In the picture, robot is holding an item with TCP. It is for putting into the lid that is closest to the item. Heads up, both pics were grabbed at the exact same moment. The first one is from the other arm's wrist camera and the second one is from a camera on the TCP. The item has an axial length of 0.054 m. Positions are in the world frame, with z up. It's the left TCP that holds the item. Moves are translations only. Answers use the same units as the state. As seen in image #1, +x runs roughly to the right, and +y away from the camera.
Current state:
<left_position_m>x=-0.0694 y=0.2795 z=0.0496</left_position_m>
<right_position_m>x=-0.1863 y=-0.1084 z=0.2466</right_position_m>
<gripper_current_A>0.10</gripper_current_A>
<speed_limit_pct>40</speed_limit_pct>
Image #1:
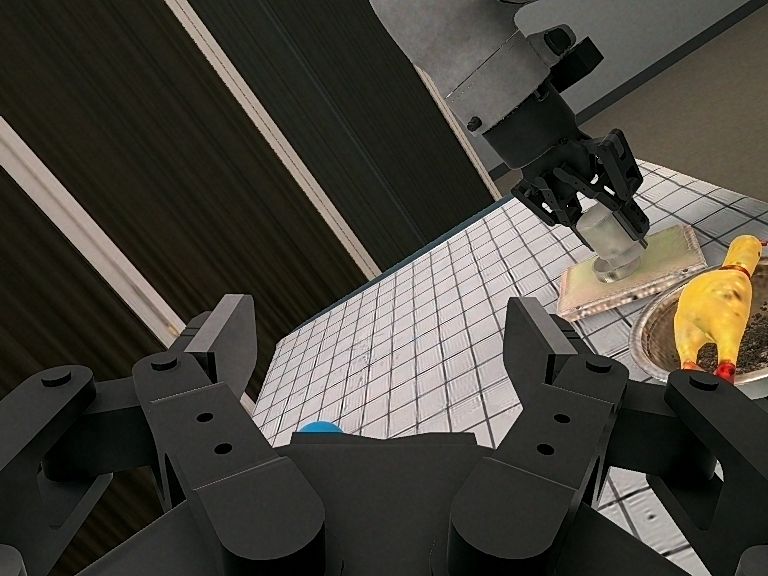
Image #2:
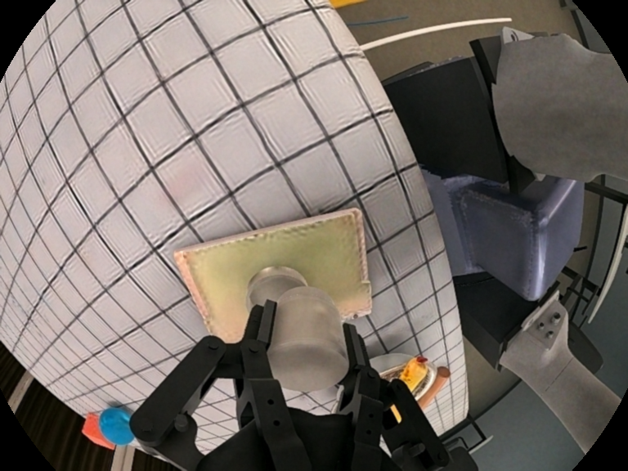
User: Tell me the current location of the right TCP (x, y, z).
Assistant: x=-0.1863 y=-0.1084 z=0.2466
